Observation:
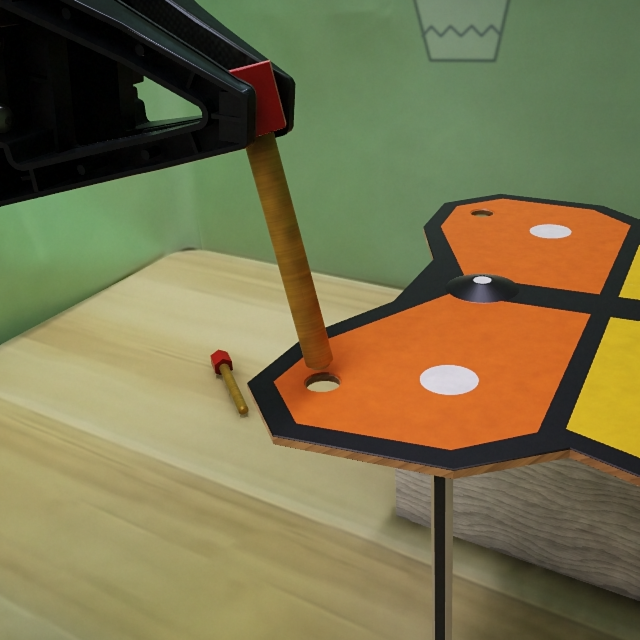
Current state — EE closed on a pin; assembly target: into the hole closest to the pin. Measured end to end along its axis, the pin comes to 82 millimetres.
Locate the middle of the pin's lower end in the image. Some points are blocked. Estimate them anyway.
[320, 366]

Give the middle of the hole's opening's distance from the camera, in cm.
22.2 cm

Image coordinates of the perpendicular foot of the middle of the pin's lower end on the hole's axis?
[322, 370]

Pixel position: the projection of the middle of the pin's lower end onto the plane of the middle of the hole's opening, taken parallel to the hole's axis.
[321, 377]

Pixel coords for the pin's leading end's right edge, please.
[334, 362]

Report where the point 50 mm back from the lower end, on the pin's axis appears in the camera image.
[274, 194]

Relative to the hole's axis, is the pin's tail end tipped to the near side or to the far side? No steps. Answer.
Far side

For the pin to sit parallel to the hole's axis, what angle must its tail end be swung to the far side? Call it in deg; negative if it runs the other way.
-6

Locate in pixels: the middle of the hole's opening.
[322, 381]

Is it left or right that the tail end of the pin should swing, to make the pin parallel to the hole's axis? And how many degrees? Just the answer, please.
Right, 10°

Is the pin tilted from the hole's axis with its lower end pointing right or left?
Right

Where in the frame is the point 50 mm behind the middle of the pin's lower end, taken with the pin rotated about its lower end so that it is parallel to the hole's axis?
[308, 193]

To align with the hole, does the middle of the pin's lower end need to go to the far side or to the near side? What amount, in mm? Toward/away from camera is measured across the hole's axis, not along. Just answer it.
Near side, 2.3 mm

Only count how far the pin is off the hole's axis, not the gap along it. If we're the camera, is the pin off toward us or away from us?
away from us

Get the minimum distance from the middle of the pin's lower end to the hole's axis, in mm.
2.4 mm
